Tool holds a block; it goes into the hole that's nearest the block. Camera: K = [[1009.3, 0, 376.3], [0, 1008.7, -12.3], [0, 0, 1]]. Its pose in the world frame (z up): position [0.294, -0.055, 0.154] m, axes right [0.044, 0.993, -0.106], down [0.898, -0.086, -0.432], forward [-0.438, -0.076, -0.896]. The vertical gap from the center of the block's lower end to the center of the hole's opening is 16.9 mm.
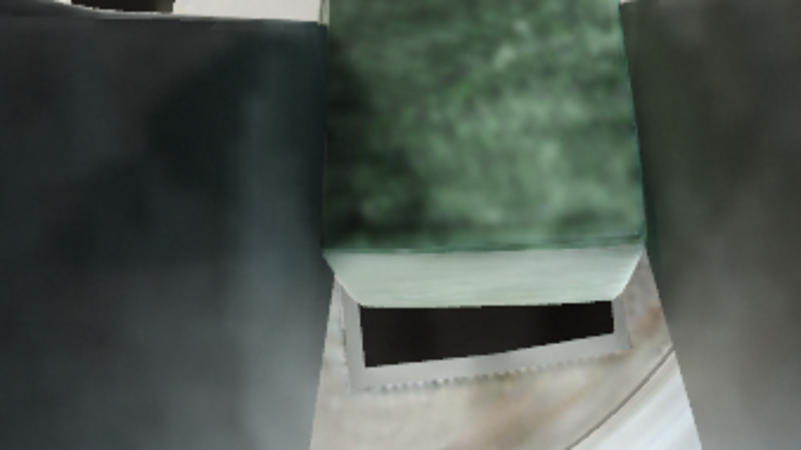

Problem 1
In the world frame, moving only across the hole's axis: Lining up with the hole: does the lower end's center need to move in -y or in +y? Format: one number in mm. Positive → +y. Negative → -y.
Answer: -1.9
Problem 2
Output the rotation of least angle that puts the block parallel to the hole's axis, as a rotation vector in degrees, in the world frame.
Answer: [-1, 1, 0]
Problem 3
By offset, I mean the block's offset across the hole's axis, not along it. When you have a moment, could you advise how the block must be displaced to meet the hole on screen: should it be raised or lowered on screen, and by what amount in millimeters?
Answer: Lowered, 3.1 mm
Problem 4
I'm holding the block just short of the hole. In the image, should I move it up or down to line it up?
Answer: down
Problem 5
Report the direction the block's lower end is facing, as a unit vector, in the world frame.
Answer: [0.02, 0.01, -1.00]
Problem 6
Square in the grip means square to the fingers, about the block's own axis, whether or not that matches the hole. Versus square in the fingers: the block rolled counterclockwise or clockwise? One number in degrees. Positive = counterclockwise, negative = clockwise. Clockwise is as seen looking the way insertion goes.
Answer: -1
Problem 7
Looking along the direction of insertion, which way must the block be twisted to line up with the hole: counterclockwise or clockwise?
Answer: counterclockwise
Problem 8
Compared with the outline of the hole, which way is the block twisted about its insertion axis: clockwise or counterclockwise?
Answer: It's twisted clockwise.
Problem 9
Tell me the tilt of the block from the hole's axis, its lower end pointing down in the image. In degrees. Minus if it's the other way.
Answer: 1
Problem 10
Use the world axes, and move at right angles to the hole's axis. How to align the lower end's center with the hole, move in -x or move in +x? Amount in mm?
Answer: +x, 3.1 mm
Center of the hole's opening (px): (469, 236)
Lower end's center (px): (480, 180)
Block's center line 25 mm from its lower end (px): (472, 107)
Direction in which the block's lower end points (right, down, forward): [0.12, 0.45, 0.88]
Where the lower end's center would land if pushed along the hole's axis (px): (481, 213)
